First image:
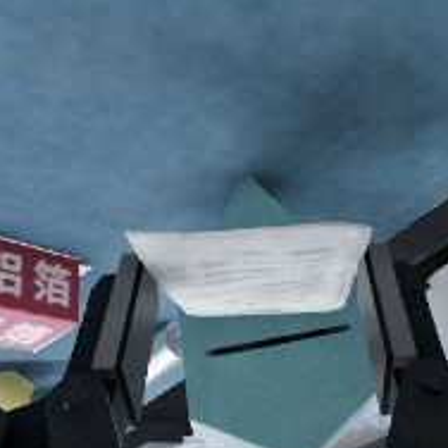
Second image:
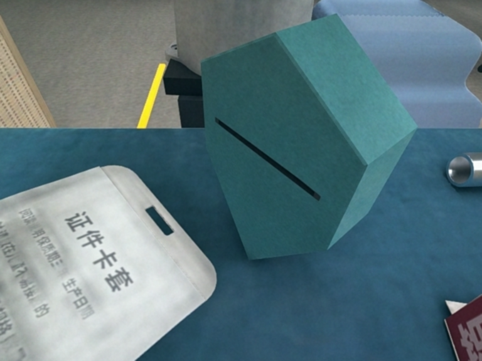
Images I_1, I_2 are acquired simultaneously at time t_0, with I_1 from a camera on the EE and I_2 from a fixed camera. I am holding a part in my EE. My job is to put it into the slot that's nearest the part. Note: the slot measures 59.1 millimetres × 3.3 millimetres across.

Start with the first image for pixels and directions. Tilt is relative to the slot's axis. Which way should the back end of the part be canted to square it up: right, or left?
It should be canted right.
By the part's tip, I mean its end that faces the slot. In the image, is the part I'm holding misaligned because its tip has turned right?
Yes
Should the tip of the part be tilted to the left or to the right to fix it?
The tip should be tilted to the left.
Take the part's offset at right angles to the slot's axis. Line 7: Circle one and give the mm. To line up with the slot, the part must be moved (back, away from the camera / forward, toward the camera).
Back, away from the camera, 7.7 mm
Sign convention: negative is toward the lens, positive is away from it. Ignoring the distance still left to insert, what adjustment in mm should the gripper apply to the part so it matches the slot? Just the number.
7.7
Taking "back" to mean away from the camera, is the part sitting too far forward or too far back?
too far forward
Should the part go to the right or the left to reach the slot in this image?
The right
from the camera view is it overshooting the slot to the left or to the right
to the left
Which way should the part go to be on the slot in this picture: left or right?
right
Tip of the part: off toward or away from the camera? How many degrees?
Away, 12°
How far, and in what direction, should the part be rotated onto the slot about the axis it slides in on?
9 degrees counterclockwise
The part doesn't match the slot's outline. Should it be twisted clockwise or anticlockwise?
anticlockwise
